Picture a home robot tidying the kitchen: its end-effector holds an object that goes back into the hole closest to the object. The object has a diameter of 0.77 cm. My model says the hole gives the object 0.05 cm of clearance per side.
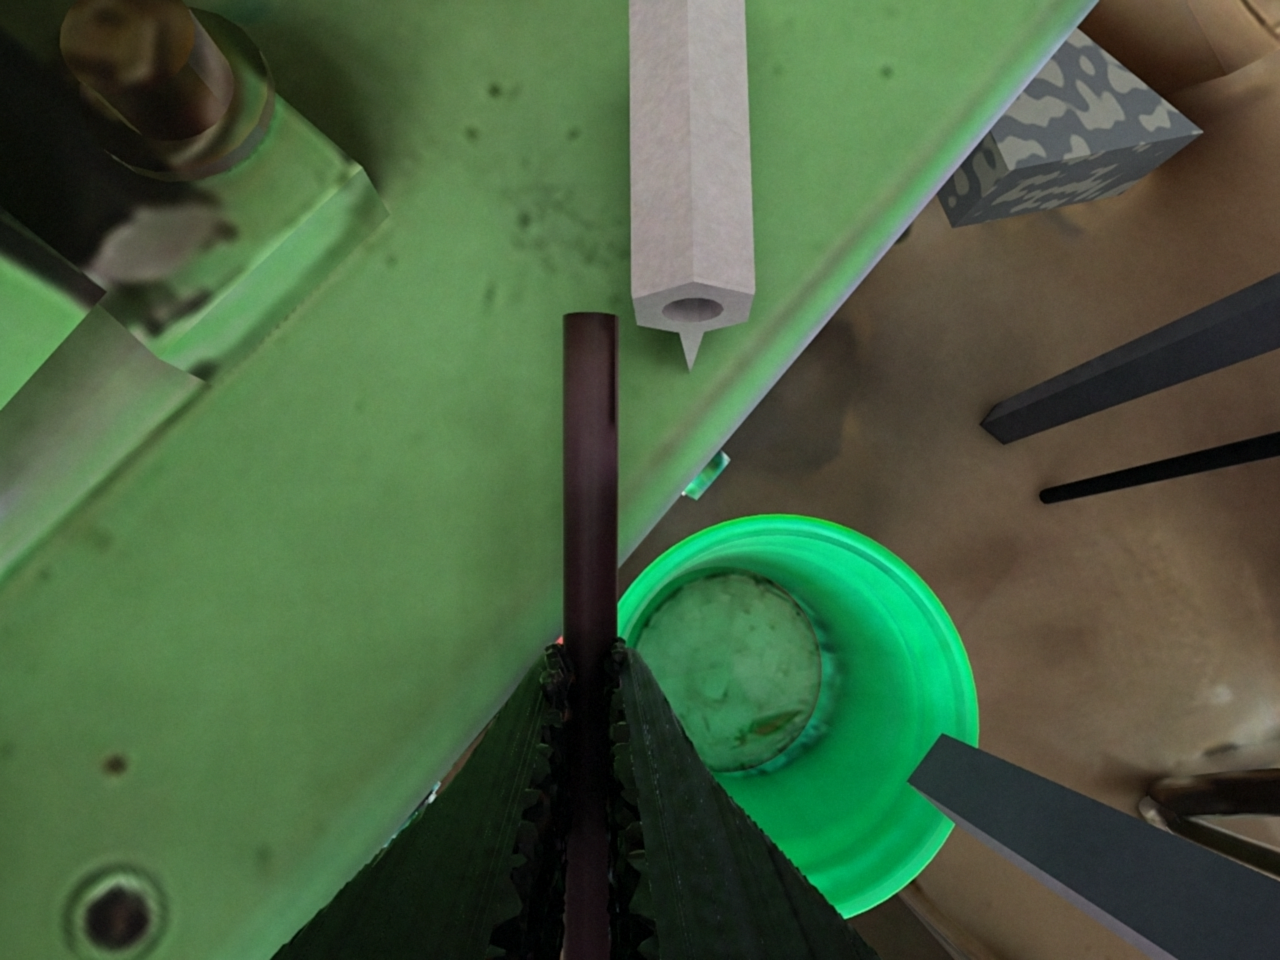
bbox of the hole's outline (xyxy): [661, 297, 723, 322]

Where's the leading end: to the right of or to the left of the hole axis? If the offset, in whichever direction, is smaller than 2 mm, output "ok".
left

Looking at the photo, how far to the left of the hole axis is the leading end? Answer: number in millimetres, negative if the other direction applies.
+13.9

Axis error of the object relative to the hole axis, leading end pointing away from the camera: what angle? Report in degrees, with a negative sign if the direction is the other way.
-12

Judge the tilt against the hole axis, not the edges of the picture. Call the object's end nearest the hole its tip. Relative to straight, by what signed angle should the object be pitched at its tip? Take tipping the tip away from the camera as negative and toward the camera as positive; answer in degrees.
-12°
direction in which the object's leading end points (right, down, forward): [0.01, -1.00, -0.06]
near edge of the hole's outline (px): [694, 297]
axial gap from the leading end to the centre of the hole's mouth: 1.9 mm

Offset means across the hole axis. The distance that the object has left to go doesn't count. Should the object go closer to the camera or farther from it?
Farther

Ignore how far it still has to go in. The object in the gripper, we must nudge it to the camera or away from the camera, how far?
Away from the camera, 2.9 mm.
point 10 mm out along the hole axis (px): [694, 380]

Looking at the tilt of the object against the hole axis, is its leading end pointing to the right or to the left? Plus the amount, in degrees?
right, 1°
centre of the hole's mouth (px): [692, 310]
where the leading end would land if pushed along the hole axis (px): [590, 303]
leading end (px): [590, 316]
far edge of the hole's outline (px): [690, 322]
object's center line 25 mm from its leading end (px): [590, 502]
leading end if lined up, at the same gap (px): [692, 323]
